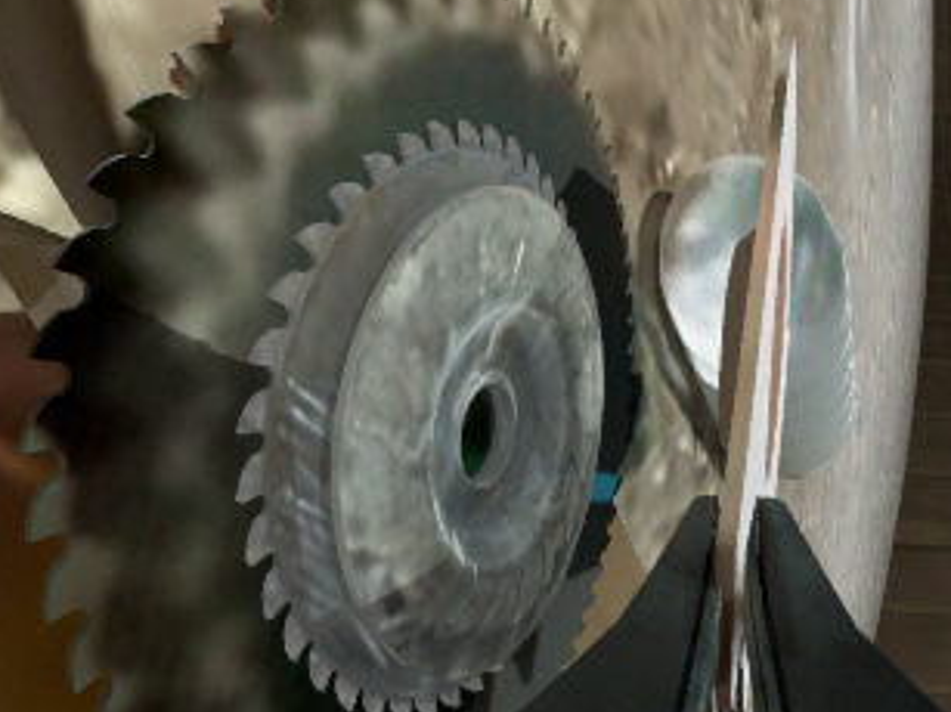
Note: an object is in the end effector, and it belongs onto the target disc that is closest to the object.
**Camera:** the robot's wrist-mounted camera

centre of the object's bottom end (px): (732, 345)
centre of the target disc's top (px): (509, 424)
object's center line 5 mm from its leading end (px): (759, 347)
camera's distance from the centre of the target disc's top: 13.9 cm
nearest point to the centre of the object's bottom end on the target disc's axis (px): (704, 450)
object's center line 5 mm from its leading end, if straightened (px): (759, 347)
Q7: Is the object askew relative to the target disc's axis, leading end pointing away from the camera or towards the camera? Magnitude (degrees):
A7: 7° towards
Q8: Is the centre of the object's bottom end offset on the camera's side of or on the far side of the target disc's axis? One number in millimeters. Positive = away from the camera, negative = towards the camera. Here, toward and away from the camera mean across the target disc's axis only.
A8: +13.4
